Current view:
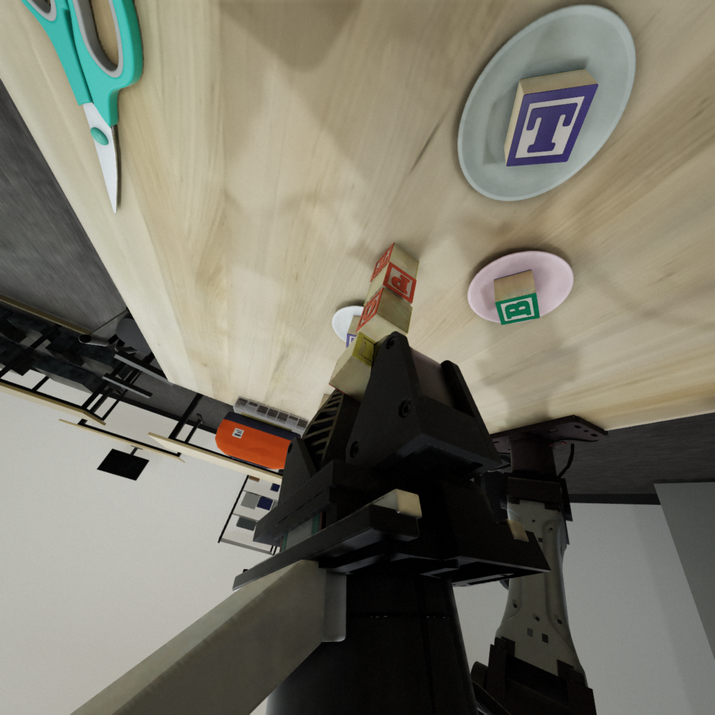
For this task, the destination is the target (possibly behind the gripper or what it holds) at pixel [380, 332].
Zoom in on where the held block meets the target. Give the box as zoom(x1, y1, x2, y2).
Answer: zoom(300, 260, 440, 400)
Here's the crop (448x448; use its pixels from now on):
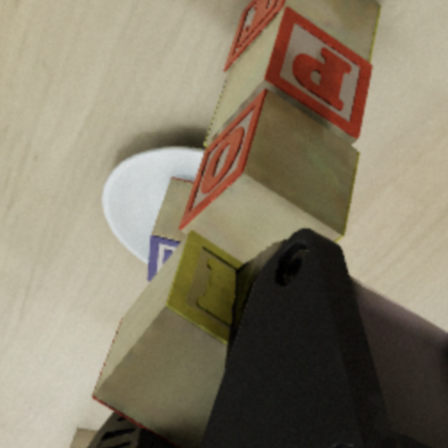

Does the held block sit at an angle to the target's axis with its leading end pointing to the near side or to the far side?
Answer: far side

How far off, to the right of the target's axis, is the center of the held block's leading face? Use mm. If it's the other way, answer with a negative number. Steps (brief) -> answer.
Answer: Leading end at (208, 308), target at (258, 233)
Gap along the axis ≈ 25.3 mm
Pushed straight on, it lands at (231, 225)
Its miss has a component of 27.7 px left
Scale that way ≈ 4.11 px/mm
Offset = 27.7 / 4.11 = 6.7 mm
=> -6.7

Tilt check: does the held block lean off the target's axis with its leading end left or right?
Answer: left

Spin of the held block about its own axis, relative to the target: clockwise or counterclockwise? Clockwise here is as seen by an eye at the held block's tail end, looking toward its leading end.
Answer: counterclockwise

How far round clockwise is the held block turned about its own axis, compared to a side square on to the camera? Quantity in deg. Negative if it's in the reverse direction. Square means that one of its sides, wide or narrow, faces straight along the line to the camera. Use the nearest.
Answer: 22
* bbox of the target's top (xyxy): [177, 170, 345, 286]
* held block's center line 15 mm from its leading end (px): (198, 348)
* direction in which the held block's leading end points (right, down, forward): [0.16, -0.56, 0.81]
